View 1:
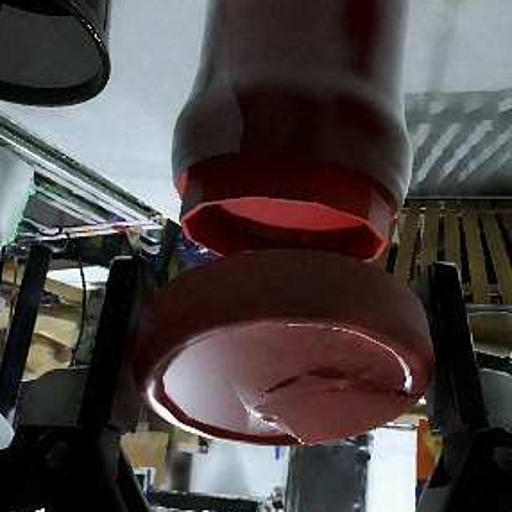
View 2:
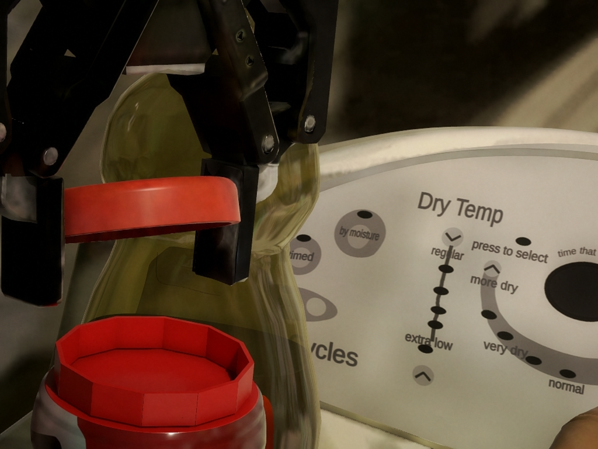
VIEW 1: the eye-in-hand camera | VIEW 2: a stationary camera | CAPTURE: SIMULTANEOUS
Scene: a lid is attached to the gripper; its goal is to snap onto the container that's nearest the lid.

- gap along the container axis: 30.6 mm
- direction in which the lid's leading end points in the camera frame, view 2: [0.10, 0.99, -0.04]
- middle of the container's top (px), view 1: x=283, y=240
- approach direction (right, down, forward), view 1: [0.09, -0.94, 0.33]
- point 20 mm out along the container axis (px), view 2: x=159, y=288
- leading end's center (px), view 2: x=132, y=234
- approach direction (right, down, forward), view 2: [-0.10, 0.95, 0.30]
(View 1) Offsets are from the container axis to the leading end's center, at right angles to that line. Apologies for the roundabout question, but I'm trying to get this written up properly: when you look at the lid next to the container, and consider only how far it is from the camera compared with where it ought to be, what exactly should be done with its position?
Move it farther from the camera
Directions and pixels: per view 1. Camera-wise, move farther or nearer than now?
Farther
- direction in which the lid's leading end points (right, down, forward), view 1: [-0.04, -0.75, 0.66]
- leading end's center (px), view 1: x=285, y=339
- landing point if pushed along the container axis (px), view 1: x=297, y=217
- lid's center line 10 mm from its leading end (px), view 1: x=285, y=378
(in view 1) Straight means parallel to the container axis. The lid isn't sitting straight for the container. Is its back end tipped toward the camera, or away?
Toward
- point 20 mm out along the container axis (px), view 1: x=275, y=309
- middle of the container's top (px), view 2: x=155, y=352
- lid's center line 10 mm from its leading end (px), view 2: x=128, y=201
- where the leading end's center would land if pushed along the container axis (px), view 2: x=125, y=329
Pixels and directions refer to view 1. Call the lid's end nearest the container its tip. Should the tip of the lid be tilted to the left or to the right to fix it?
The tip should be tilted to the right.
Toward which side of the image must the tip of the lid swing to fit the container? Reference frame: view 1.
Right
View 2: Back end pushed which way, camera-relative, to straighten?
Toward the camera.
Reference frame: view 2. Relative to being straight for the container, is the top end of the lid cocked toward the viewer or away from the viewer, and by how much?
Away from the viewer, 20.8°
